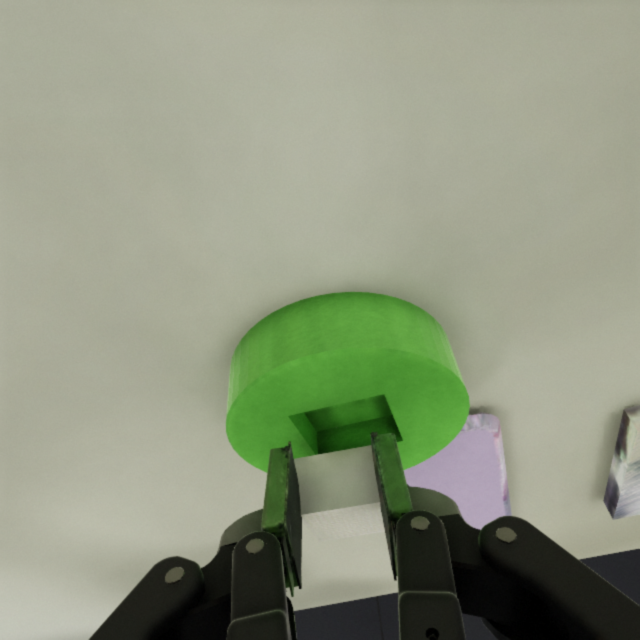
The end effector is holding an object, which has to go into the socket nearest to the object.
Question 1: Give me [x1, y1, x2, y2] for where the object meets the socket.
[250, 390, 450, 590]
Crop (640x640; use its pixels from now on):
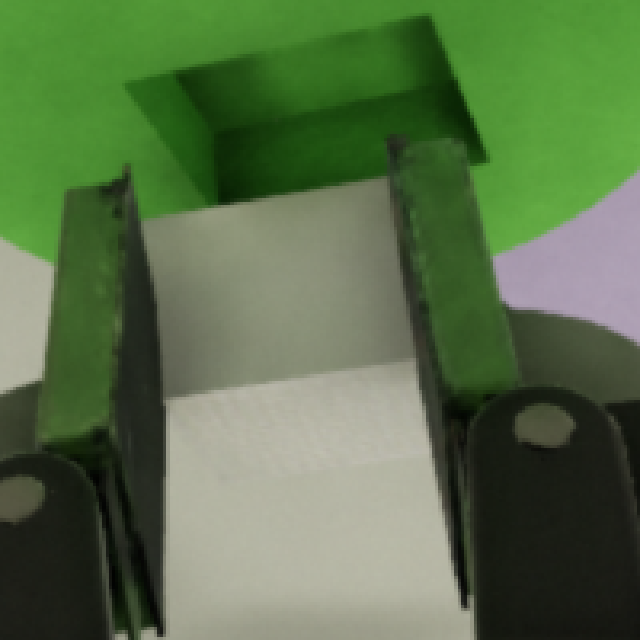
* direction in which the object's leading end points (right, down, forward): [-0.07, -0.72, 0.68]
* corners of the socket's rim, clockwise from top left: [123, 82], [440, 10], [488, 162], [209, 221]
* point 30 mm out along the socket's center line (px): [350, 384]
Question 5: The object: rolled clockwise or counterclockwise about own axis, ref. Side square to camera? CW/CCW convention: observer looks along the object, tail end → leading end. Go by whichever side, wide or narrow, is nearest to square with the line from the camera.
counterclockwise
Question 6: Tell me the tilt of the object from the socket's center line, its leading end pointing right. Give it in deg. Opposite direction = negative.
0
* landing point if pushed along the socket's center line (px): [287, 189]
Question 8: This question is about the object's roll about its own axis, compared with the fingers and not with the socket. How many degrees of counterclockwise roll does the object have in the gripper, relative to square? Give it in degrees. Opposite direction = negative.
+7
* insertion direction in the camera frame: [-0.07, -0.71, 0.70]
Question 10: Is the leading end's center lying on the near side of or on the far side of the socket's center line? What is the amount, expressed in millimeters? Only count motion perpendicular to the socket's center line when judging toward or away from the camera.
far side, 13.9 mm
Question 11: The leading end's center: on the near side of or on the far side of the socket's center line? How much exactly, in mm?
far side, 13.9 mm
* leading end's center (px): [294, 250]
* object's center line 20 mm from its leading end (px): [313, 423]
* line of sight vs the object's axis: 64 degrees
